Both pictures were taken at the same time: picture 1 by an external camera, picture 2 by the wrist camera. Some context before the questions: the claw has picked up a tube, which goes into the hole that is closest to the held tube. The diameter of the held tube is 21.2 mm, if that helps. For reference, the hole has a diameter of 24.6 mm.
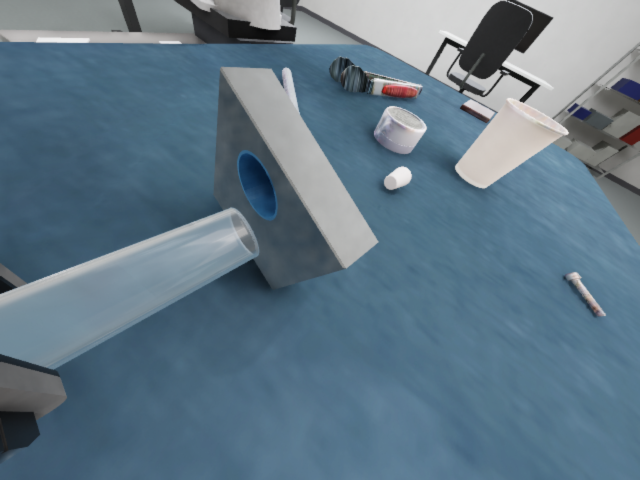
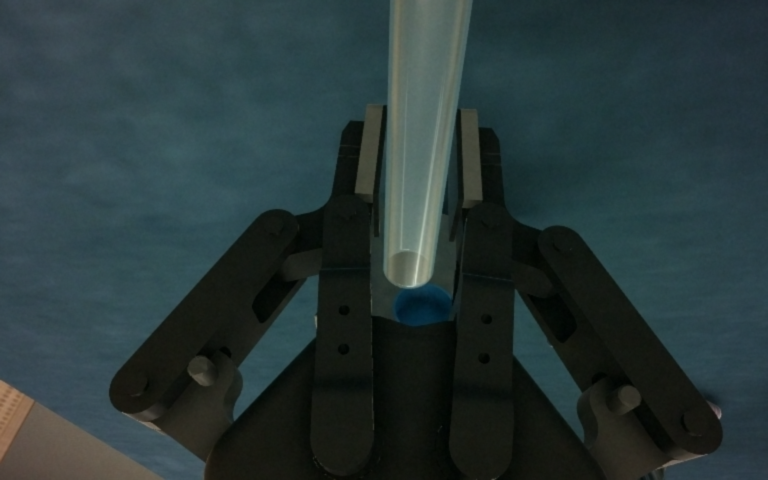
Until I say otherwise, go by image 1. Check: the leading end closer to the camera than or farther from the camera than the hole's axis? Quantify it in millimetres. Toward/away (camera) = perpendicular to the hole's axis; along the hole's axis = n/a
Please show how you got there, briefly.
Image 1: leading end at (244, 232), hole at (256, 188)
Image 2: leading end at (408, 268), hole at (424, 308)
Let g be the gap along the axis, d the offset away from image 1's camera, and s the offset downward in image 1
s ≈ 13.8 mm
In image 1 it looks 10.8 mm out along the axis: 0.91 g + 0.41 d - 0.04 s = 10.8
In image 2 it looks -9.1 mm across the axis (right is positive): 0.51 d - 0.86 s = -9.1
Solving: g = 10.0 mm, d = 5.4 mm
Final answer: farther, 5.4 mm

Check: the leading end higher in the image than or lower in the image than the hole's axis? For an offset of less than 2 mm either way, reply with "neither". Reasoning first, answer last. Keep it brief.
Leading end at (244, 232), hole at (256, 188)
Gap along the axis ≈ 9.9 mm
Pushed straight in, it lands at (266, 222)
Its miss has a component of 35.7 px down in the image
Scale that way ≈ 2.59 px/mm
Offset = 35.7 / 2.59 = 13.8 mm
Final answer: lower

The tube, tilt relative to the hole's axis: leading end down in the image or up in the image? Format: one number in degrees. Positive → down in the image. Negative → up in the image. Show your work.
Leading end at (244, 232)
50 mm back along its center line: (64, 316)
If it were straight, that would be at (63, 315)
The difference has a component of 0.9 px down in the image
At about 4.16 px/mm, that's 0.9 / 4.16 = 0.2 mm
Its back end leans asin(0.2 / 50) = 0° that way
Final answer: 0

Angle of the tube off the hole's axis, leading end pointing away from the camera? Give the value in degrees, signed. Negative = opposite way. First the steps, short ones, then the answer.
Leading end at (244, 232)
50 mm back along its center line: (64, 316)
If it were straight, that would be at (63, 315)
The difference has a component of 0.4 px farther from the camera
At about 1.96 px/mm, that's 0.4 / 1.96 = 0.2 mm
Its back end leans asin(0.2 / 50) = 0° that way
Final answer: 0
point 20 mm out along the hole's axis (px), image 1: (201, 206)
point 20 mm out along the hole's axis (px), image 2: (428, 279)
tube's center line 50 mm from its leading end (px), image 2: (415, 179)
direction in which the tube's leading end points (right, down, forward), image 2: [-0.02, 0.66, 0.75]
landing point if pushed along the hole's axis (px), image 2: (407, 283)
